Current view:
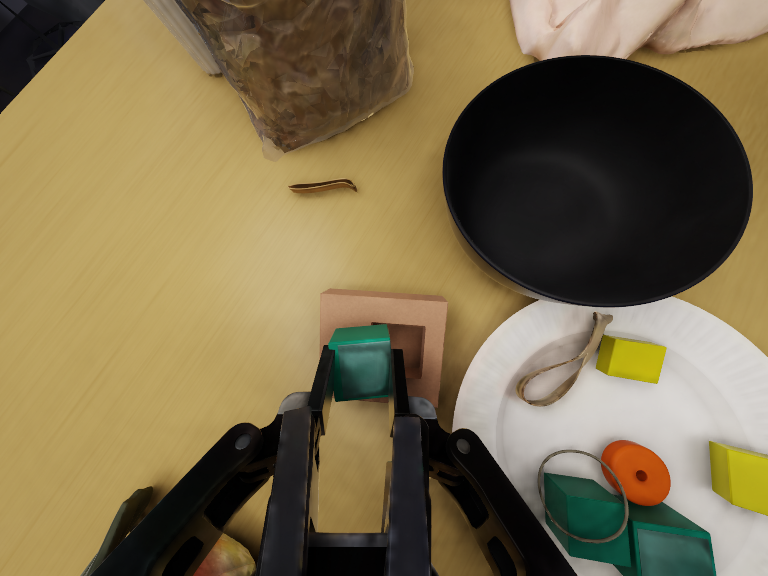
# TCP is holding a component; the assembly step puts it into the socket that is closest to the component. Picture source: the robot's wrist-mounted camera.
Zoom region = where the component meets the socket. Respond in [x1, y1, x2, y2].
[290, 280, 480, 470]
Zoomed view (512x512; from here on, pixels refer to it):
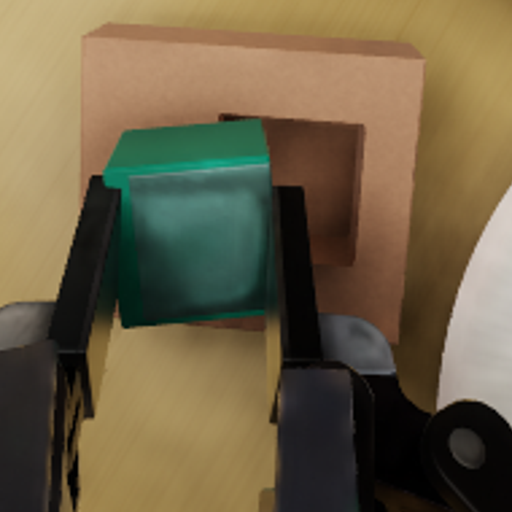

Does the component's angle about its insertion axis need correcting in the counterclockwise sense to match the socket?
No.

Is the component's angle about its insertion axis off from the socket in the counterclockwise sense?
Yes.

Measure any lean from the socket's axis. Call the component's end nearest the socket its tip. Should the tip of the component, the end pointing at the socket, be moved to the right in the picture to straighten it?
Yes

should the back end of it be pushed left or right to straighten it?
left

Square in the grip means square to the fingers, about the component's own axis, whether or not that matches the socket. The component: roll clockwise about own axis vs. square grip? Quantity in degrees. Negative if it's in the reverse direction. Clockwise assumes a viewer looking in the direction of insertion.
-8
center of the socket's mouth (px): (287, 191)
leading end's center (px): (198, 192)
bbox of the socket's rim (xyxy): [210, 113, 367, 267]
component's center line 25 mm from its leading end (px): (194, 244)
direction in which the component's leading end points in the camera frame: [-0.05, -0.15, 0.99]
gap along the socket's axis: 8 mm
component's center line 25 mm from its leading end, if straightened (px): (180, 244)
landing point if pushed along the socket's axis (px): (203, 179)
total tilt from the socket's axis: 7 degrees
